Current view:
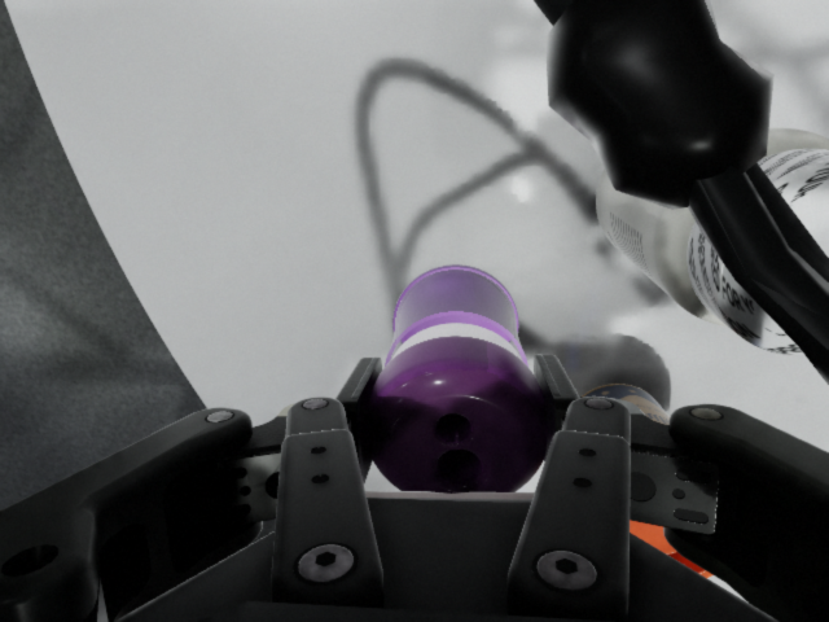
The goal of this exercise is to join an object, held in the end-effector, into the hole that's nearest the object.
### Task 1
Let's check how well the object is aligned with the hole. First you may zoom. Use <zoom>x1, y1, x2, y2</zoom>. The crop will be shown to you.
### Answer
<zoom>360, 250, 590, 480</zoom>
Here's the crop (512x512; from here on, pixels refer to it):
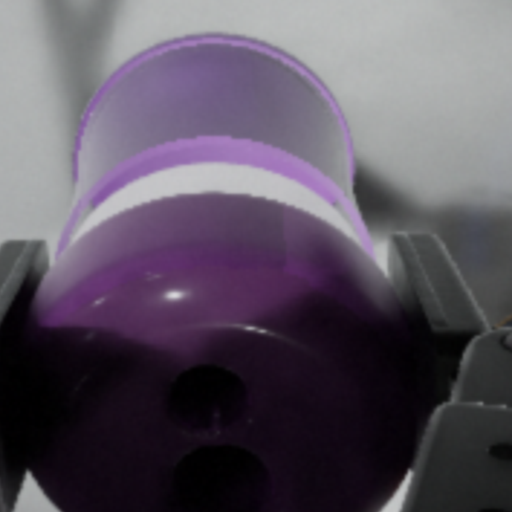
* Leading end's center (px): (215, 299)
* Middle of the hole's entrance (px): (213, 286)
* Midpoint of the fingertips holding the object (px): (216, 309)
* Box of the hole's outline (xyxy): [62, 146, 367, 414]
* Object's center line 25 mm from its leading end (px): (214, 432)
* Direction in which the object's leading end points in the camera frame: [0.07, -0.46, 0.89]
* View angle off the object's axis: 35°
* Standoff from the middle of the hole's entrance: 8.2 mm
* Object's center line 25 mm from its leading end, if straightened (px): (216, 412)
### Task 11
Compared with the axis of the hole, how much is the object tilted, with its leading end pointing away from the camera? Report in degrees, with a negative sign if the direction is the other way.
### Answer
-6
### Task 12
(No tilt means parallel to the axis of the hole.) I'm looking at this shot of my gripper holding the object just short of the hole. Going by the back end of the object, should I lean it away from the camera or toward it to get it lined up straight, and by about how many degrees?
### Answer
Toward the camera, 6°
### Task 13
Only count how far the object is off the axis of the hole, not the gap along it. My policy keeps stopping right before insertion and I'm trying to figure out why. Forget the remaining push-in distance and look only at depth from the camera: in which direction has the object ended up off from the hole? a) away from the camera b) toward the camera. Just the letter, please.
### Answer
b
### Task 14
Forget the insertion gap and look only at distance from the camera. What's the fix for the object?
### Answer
Move it away from the camera.
